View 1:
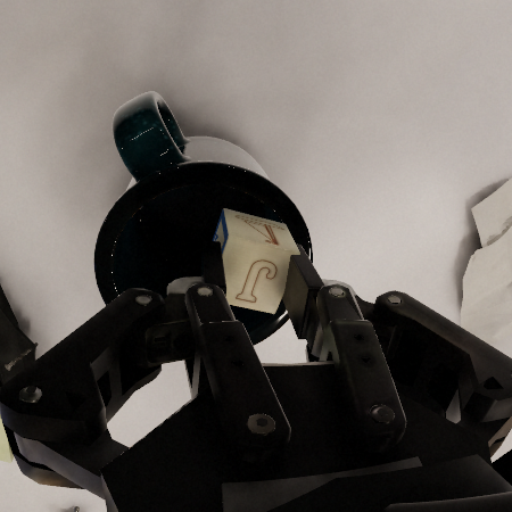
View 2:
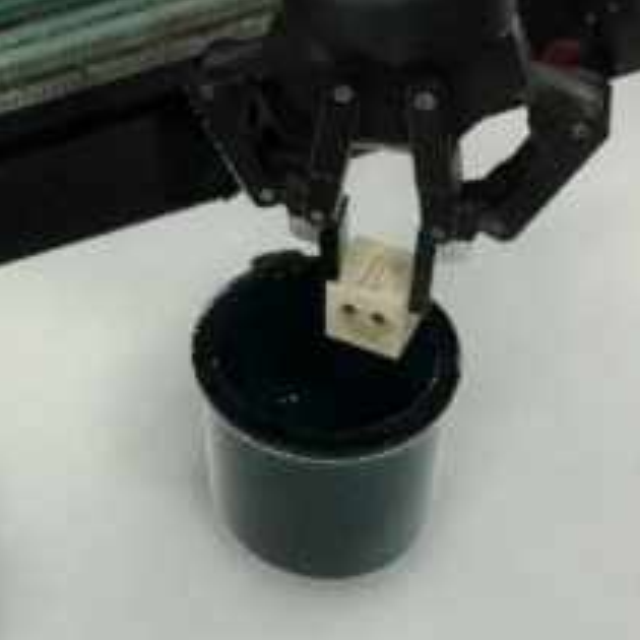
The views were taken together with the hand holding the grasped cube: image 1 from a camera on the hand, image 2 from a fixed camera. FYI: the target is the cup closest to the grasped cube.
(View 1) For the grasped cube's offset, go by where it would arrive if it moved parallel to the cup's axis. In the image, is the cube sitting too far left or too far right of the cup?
Right

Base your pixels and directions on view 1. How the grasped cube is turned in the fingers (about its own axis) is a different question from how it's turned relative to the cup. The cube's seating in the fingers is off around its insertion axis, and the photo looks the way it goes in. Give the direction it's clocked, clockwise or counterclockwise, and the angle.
clockwise, 13°

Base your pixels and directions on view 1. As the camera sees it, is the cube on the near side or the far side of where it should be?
the near side

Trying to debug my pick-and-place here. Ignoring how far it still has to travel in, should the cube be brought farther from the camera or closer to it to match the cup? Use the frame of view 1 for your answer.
Farther
